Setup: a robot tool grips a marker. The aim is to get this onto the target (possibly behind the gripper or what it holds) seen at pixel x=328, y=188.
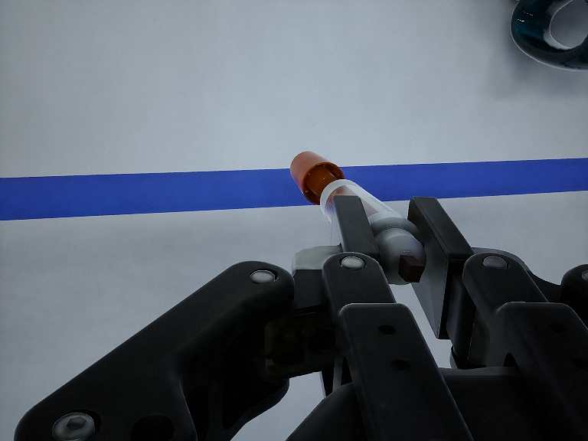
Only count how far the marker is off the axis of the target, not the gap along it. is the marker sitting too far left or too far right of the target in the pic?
too far right

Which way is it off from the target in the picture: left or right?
Right

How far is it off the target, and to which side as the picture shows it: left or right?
4.4 mm to the right

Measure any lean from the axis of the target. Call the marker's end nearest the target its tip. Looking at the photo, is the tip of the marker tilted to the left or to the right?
To the right.

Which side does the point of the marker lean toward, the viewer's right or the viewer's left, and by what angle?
The viewer's right, 12°

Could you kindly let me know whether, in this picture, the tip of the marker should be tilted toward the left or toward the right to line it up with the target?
The tip should be tilted toward the left.

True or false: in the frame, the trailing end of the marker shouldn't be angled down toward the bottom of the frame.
False

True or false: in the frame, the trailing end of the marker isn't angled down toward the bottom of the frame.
True

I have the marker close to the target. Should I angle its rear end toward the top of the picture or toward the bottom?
Bottom

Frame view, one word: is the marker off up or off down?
down

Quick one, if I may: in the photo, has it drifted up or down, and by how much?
Down, 4.4 mm
